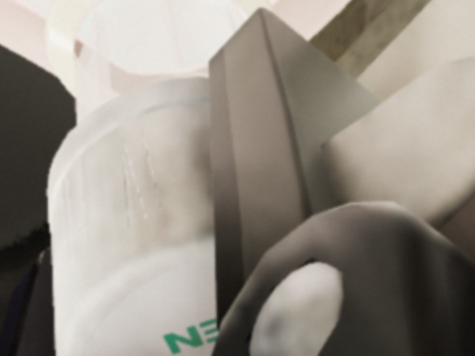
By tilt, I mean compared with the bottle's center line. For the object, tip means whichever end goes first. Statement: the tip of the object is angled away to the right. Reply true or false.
false
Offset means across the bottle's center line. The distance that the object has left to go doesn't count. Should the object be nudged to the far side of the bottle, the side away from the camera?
Yes
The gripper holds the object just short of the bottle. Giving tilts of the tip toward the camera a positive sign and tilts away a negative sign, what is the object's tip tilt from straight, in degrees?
-9.1°
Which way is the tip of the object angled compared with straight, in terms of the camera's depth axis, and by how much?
Away from the camera, 9.1°
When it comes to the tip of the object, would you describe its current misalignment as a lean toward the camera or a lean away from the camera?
Away
